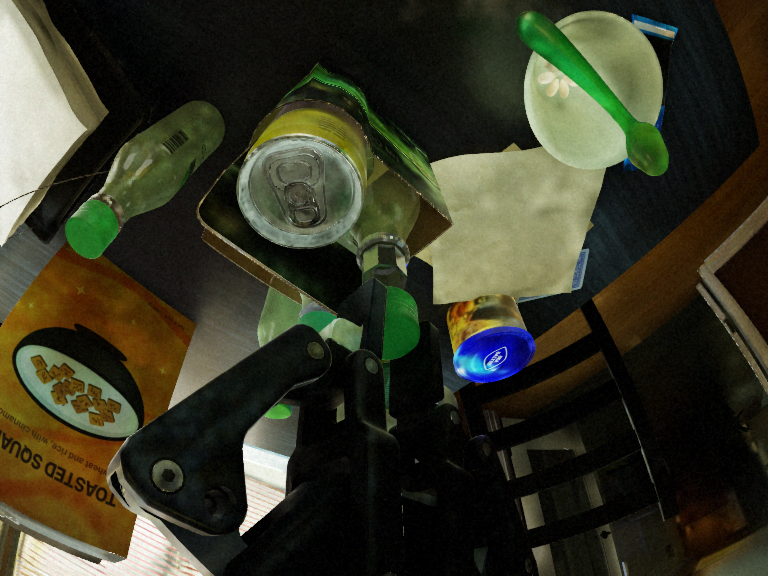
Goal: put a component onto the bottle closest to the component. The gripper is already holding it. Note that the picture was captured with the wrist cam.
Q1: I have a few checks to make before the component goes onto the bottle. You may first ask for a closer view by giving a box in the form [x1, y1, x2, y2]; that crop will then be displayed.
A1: [320, 210, 460, 350]
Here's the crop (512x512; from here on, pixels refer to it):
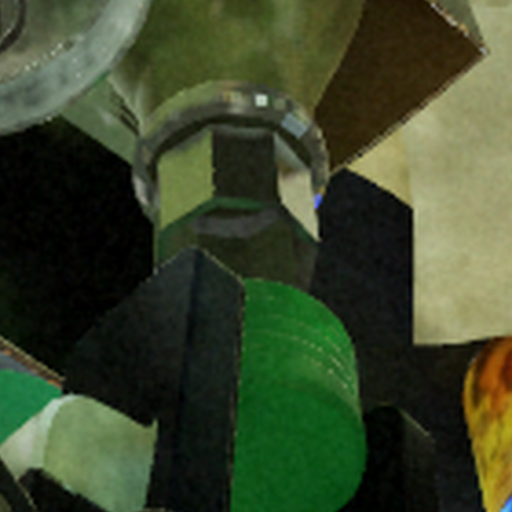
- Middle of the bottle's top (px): (235, 261)
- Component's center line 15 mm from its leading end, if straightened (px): (247, 462)
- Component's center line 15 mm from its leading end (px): (246, 449)
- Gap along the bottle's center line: 14 mm
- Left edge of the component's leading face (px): (130, 370)
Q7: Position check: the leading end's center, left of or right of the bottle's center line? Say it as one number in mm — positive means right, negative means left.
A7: 0
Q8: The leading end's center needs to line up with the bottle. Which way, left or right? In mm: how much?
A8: 0 mm
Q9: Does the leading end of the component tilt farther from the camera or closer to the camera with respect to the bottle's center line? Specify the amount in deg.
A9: Farther, 7.8°
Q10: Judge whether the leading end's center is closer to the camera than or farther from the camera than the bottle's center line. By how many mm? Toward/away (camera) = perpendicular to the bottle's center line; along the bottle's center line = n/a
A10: Farther, 4 mm
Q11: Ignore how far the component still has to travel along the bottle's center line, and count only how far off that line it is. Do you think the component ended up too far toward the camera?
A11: No
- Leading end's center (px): (240, 363)
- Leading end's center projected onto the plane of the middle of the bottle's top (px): (235, 284)
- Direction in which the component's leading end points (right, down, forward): [-0.04, -0.56, 0.83]
